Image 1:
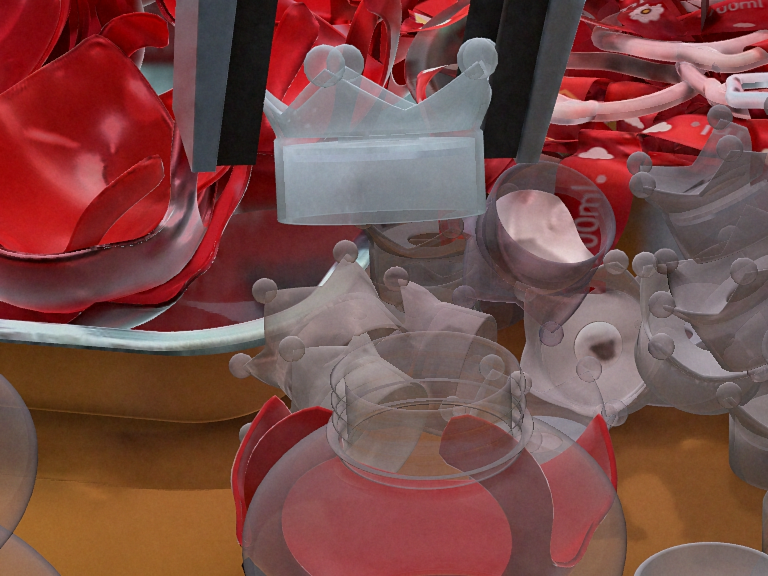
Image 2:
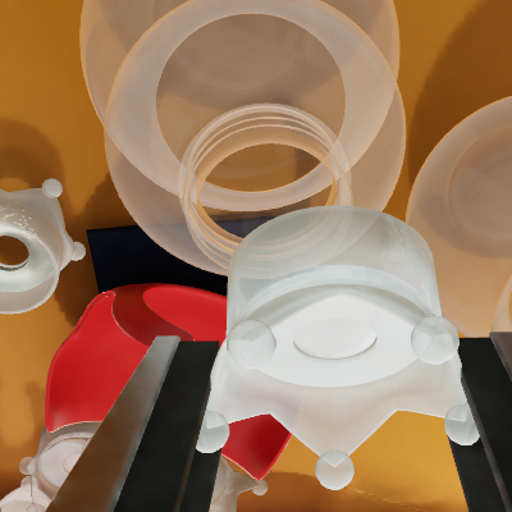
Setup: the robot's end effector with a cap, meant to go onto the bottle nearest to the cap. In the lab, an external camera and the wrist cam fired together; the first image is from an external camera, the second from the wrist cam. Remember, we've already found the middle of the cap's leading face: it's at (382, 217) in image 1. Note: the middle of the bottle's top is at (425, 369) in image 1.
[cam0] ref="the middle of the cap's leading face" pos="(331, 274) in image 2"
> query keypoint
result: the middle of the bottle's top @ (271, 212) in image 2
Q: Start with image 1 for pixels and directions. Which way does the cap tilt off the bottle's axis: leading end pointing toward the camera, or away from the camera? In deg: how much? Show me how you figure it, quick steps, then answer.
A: If it were straight, the cap would be seen about 67° from end-on
It's seen about 86° from end-on
Its rear end leans 86 - 67 = 19° away from the camera, so its leading end points toward the camera
Answer: Toward, 19°
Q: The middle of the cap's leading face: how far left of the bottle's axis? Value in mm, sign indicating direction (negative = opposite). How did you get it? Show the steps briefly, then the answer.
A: Leading end at (382, 217), bottle at (425, 369)
Gap along the axis ≈ 35.5 mm
Pushed straight on, it lands at (390, 388)
Its miss has a component of 36.4 px left
Scale that way ≈ 5.21 px/mm
Offset = 36.4 / 5.21 = 7.0 mm
Answer: +7.0
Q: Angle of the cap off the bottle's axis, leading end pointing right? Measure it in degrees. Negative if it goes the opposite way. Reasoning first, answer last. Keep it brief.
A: Leading end at (382, 217)
30 mm back along its center line: (374, 54)
If it were straight, that would be at (374, 64)
The difference has a component of 0.1 px left
At about 5.49 px/mm, that's 0.1 / 5.49 = 0.0 mm
Its rear end leans asin(0.0 / 30) = 0° that way
Answer: 0
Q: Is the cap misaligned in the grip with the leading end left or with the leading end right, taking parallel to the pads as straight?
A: Right
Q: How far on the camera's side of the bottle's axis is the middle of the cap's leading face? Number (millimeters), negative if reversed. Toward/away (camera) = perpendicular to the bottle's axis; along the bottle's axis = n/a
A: +7.2
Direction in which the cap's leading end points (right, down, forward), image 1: [0.04, 0.99, 0.09]
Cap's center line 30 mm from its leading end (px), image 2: (339, 414)
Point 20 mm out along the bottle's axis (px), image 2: (279, 258)
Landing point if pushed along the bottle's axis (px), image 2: (309, 188)
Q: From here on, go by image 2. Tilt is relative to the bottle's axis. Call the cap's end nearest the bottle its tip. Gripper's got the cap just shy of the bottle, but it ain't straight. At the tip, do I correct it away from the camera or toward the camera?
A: Away
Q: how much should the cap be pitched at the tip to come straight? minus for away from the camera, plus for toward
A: -18°
